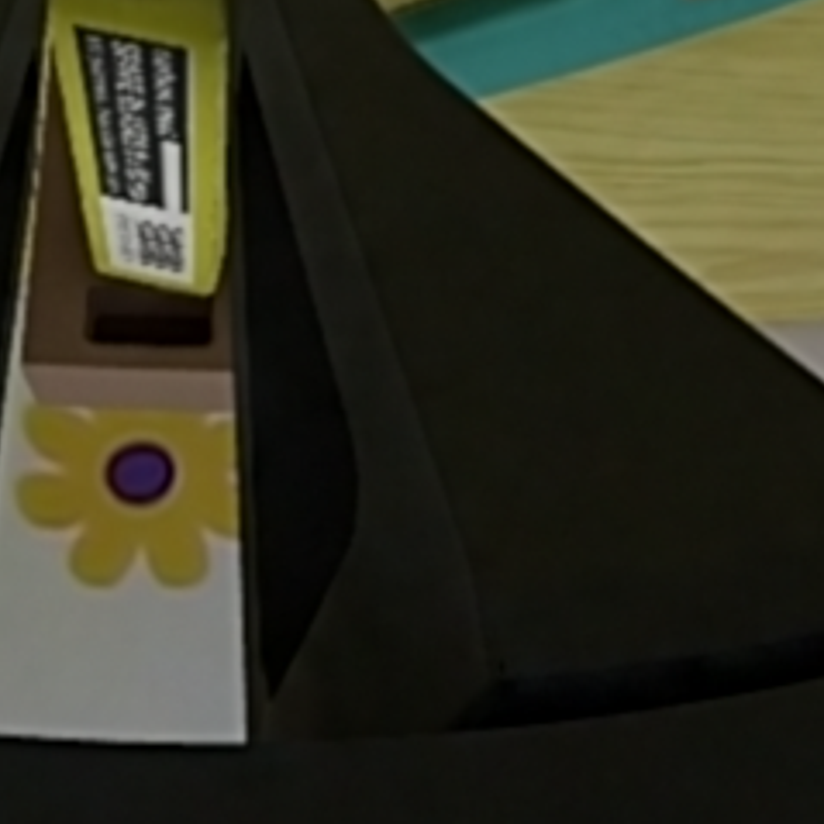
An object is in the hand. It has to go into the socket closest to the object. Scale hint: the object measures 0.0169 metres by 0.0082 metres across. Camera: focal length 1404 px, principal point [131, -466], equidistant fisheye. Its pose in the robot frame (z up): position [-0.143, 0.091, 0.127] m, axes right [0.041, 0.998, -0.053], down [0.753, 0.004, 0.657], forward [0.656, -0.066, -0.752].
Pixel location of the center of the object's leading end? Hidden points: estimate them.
[159, 259]

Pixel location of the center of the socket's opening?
[148, 316]

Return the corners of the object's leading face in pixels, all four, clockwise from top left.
[109, 221], [224, 246], [211, 297], [94, 271]

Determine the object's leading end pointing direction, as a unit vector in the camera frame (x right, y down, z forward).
[0.03, 0.71, 0.71]

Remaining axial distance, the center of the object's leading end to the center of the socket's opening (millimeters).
3.1 mm

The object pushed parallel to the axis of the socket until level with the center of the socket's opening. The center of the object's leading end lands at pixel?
[160, 266]

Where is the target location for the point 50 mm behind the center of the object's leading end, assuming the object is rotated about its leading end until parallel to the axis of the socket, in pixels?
[147, 113]

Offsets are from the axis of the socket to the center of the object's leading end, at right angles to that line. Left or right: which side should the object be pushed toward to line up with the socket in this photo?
left

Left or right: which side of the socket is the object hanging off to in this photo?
right

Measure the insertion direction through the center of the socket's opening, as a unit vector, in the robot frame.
[1.00, 0.00, 0.00]

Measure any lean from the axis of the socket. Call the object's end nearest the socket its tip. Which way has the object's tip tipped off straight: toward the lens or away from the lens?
Away from the lens, by 4°.

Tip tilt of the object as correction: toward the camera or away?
As correction, the tip should be tilted 4° toward the camera.

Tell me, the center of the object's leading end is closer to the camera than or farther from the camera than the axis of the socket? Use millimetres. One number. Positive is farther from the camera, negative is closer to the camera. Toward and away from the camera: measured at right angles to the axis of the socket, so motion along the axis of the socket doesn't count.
7.6

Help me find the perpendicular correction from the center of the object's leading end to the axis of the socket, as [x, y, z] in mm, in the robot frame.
[0.0, -1.3, 7.8]

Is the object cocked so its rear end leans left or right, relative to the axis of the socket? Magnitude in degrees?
0 deg

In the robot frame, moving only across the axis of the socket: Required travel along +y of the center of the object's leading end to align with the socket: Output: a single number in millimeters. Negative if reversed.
-1.3

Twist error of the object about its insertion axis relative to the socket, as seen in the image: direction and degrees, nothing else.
clockwise 11°

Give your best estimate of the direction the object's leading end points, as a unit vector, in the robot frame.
[1.00, -0.01, -0.07]
